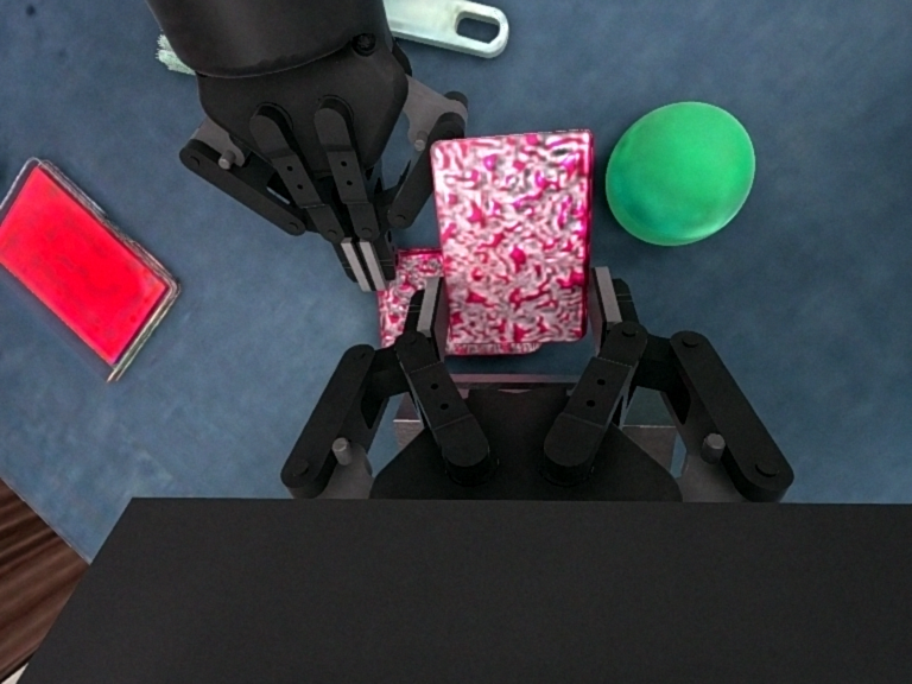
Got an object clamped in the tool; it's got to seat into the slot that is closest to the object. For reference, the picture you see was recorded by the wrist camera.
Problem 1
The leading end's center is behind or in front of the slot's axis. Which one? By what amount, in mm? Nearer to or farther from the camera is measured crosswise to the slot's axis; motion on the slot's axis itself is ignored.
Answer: In front, 2 mm

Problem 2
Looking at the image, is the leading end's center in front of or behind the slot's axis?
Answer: In front

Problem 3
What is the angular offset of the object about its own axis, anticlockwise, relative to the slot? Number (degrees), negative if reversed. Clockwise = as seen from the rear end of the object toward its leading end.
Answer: 2.3
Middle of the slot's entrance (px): x=511, y=385
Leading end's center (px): x=518, y=342
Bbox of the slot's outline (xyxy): [447, 381, 576, 390]
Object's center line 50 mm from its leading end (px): x=514, y=237
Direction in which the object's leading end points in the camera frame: [0.10, 0.86, 0.50]
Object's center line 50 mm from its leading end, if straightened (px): x=515, y=236
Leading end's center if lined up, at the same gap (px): x=509, y=341
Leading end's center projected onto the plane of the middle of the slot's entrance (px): x=520, y=387
